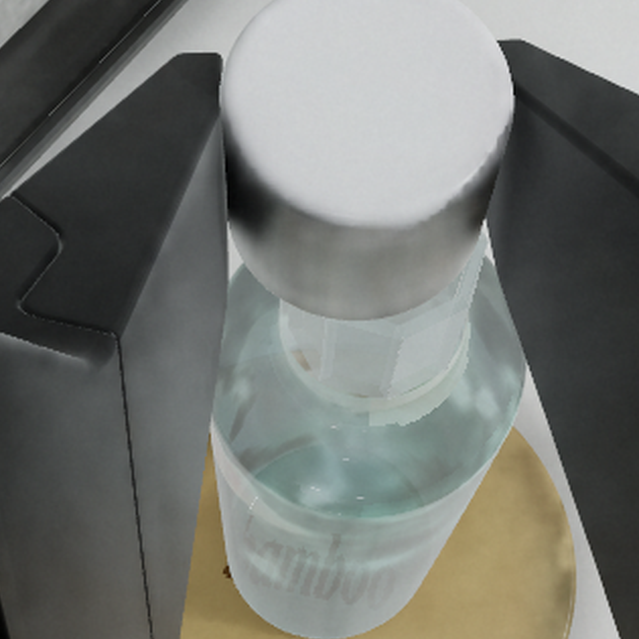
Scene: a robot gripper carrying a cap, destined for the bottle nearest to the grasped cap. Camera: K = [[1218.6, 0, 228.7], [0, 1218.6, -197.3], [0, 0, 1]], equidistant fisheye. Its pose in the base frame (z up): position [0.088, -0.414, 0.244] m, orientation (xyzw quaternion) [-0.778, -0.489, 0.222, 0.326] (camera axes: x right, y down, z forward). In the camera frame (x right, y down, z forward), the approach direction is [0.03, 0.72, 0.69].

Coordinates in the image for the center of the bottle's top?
(390, 249)
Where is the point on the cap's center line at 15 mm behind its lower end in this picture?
(364, 125)
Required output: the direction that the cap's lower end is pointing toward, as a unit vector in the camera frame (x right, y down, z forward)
[0.04, 0.69, 0.73]
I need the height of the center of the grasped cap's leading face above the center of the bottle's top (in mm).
3.5
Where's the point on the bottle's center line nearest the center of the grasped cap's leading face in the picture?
(394, 232)
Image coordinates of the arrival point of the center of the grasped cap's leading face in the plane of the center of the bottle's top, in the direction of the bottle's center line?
(353, 220)
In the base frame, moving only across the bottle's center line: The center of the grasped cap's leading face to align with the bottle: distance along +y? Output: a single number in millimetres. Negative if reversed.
1.6
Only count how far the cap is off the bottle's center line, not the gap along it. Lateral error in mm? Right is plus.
-3.8 mm
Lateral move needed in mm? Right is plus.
3.8 mm
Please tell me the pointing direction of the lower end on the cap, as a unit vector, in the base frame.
[-0.04, 0.04, -1.00]
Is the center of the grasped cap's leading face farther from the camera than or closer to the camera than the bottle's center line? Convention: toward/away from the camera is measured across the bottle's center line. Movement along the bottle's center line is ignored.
Farther
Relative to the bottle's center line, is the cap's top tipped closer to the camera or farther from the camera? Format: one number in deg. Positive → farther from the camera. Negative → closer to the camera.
-3
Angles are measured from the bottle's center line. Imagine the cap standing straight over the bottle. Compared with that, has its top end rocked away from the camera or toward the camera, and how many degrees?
Toward the camera, 3 degrees.
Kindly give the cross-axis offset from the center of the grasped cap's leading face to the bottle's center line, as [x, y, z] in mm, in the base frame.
[4.2, 1.6, 0.0]
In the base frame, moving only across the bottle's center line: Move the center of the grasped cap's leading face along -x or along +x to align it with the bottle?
+x
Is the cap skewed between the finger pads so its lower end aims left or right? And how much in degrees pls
1 degree right
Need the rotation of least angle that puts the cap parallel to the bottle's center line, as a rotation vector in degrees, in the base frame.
[-2, -2, 0]
